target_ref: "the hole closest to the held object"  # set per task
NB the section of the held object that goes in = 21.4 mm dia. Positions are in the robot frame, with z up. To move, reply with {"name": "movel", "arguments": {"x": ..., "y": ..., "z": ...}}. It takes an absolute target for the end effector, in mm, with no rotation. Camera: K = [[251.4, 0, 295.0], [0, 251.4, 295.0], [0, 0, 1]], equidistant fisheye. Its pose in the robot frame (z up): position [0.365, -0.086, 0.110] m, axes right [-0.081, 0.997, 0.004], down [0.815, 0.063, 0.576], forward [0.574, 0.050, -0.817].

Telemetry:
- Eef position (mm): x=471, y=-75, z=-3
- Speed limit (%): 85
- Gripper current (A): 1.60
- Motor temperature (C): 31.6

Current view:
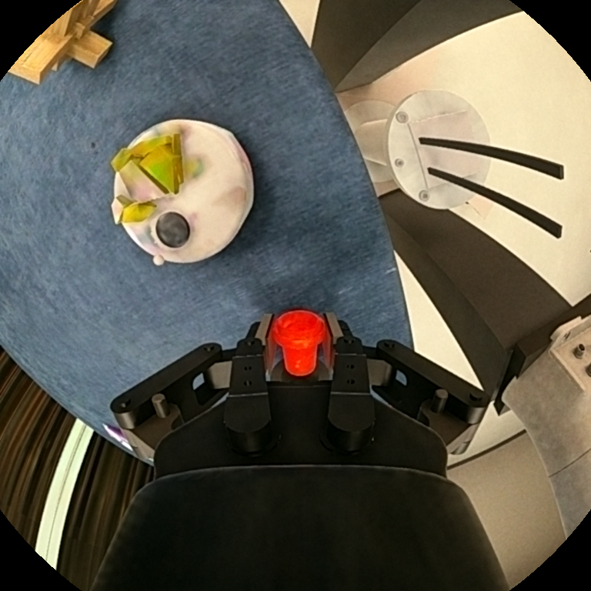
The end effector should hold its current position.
{"name": "movel", "arguments": {"x": 471, "y": -75, "z": -3}}
